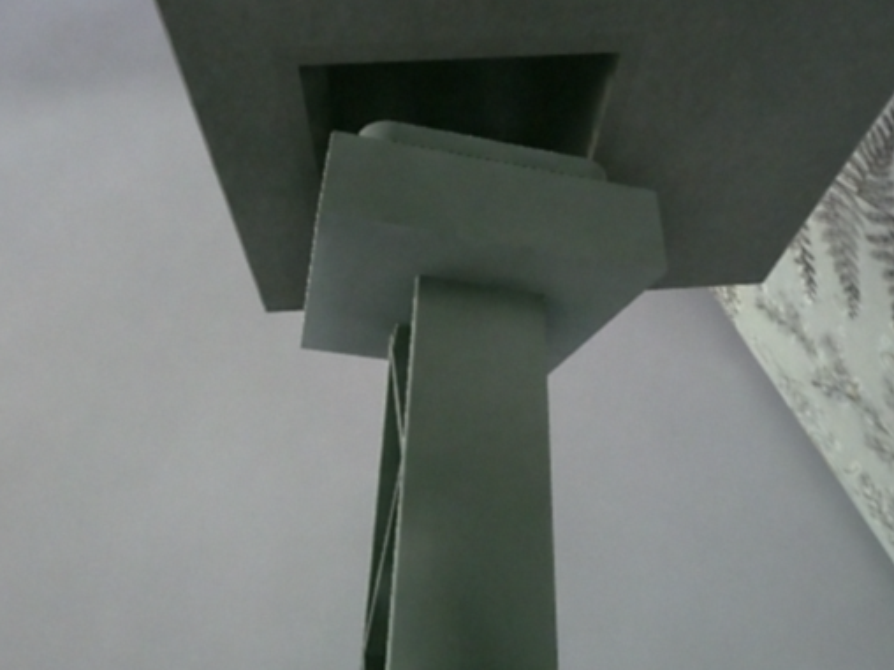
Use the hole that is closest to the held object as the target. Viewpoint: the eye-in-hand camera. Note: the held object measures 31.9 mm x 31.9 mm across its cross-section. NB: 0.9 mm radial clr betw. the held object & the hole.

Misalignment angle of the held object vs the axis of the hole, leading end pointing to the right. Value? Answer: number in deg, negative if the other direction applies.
8
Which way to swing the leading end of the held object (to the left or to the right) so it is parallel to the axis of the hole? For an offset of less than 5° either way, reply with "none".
Left
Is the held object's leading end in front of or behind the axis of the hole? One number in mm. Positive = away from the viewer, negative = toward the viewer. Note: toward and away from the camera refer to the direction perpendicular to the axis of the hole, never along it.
0.0
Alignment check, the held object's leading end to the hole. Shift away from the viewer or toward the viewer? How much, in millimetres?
0.0 mm
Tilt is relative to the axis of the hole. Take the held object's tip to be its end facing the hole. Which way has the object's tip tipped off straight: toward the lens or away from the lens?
Toward the lens, by 7°.
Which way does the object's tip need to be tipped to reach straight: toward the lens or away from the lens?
Away from the lens, by 7°.
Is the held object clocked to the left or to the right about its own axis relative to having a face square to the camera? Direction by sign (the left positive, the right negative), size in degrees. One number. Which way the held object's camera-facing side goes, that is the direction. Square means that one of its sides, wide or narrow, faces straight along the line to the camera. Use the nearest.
-14
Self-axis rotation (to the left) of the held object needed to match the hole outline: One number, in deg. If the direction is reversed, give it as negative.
12
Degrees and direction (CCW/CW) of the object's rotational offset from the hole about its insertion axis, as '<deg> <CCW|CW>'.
12 CW
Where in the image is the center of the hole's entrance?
[455, 174]
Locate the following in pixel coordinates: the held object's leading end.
[459, 209]
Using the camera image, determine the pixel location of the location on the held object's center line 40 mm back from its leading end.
[444, 587]
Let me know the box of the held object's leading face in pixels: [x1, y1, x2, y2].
[335, 112, 617, 277]
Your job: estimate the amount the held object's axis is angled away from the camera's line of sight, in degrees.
56°
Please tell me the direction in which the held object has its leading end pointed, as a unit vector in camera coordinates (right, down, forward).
[0.06, -0.86, 0.51]
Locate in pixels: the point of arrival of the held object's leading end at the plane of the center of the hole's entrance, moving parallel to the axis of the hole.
[455, 175]
